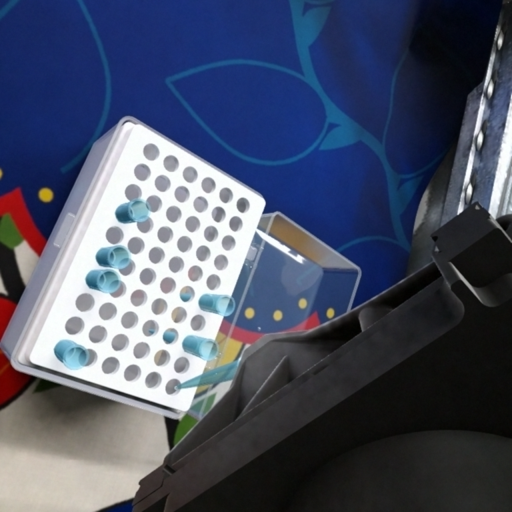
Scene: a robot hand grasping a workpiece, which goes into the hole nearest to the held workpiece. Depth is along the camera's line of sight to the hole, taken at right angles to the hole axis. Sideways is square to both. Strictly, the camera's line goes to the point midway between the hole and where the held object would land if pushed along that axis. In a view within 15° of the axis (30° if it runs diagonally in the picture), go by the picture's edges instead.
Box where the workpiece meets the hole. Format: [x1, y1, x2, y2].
[140, 340, 240, 440]
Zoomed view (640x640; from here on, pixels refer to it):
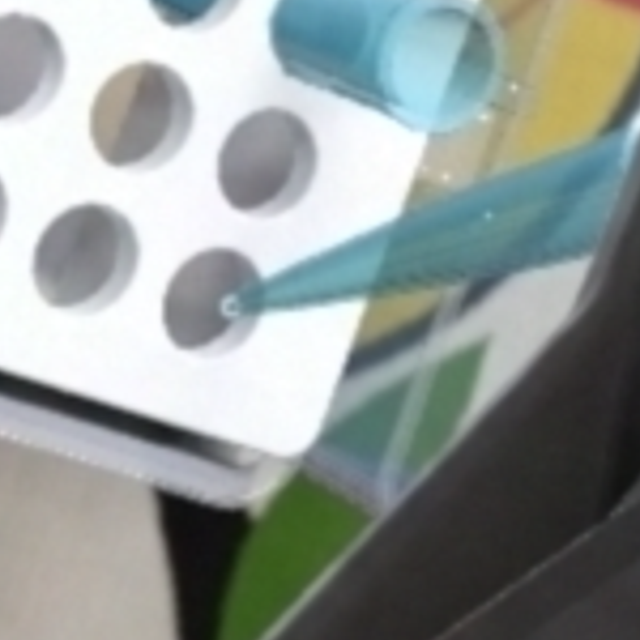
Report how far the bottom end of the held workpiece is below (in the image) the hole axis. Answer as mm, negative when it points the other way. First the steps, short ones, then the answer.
Leading end at (231, 306), hole at (213, 305)
Gap along the axis ≈ 2.9 mm
Pushed straight in, it lands at (214, 299)
Its miss has a component of 5.6 px toward the top of the picture
Scale that way ≈ 14.49 px/mm
Offset = 5.6 / 14.49 = 0.4 mm
Final answer: -0.4
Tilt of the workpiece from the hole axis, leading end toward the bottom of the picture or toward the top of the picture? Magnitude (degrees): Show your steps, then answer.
Leading end at (231, 306)
30 mm back along its center line: (471, 235)
If it were straight, that would be at (425, 395)
The difference has a component of 165.5 px toward the top of the picture
At about 16.07 px/mm, that's 165.5 / 16.07 = 10.3 mm
Its tail end leans asin(10.3 / 30) = 20° that way, so its leading end points toward the bottom of the picture
Final answer: down, 20 deg
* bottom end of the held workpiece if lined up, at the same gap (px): (230, 312)
